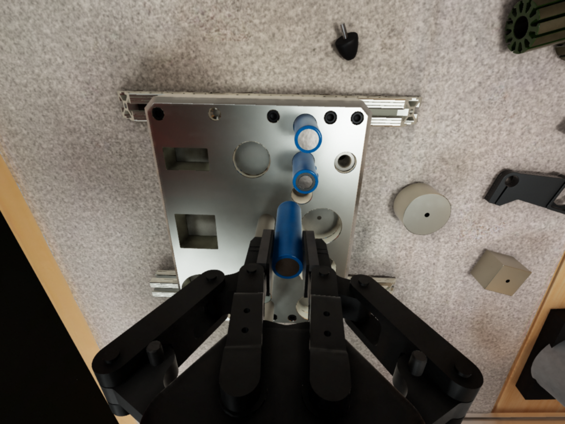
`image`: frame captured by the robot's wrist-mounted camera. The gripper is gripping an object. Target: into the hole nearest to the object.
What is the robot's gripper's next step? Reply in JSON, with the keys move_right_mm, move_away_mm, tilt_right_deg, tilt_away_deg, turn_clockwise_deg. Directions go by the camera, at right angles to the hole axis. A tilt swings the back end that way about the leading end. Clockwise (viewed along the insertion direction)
{"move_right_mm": 10.9, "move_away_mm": 4.3, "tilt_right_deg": 1, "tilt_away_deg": -4, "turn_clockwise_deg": 0}
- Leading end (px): (289,210)
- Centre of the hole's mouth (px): (301,194)
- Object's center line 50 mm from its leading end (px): (287,252)
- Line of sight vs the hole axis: 23 degrees
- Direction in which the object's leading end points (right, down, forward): [0.04, -0.51, 0.86]
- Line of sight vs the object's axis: 31 degrees
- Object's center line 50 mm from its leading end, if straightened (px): (288,247)
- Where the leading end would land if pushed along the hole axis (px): (289,190)
